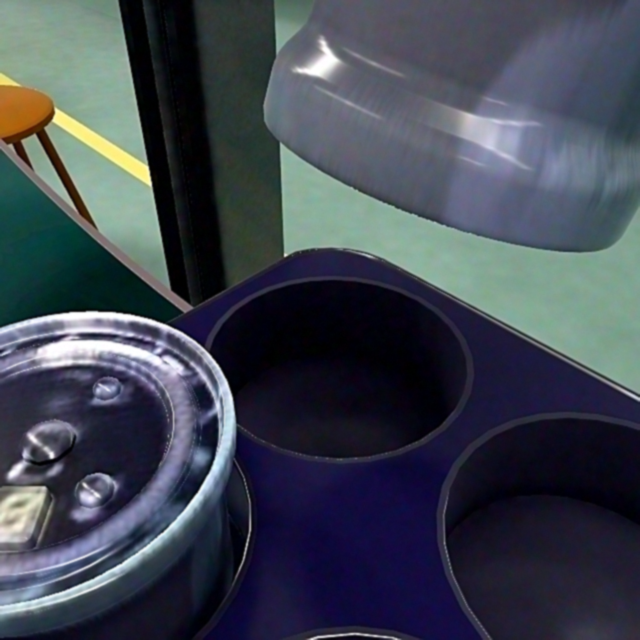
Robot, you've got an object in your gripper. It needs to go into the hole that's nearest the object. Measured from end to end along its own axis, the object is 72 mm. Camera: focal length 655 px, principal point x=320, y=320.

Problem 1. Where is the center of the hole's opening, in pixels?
x=336, y=355

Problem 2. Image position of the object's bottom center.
x=439, y=166

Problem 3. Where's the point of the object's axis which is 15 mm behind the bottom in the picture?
x=470, y=88

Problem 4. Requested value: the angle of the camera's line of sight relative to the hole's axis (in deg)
47 degrees

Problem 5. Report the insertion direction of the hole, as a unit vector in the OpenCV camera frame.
[0.00, 0.76, 0.65]

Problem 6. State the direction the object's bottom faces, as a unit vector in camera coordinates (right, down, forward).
[-0.28, 0.83, 0.49]

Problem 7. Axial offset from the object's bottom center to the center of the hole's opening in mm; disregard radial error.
70 mm

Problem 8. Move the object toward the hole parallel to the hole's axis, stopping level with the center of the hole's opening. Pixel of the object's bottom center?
x=407, y=410

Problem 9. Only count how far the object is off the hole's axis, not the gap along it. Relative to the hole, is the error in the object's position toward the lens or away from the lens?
Toward the lens

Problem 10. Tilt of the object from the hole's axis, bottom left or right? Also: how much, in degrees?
left, 15 degrees

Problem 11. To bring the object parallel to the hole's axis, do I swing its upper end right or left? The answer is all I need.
left

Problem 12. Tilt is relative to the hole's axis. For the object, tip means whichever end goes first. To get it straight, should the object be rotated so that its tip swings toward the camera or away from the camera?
Away from the camera

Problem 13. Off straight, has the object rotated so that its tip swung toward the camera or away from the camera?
Toward the camera
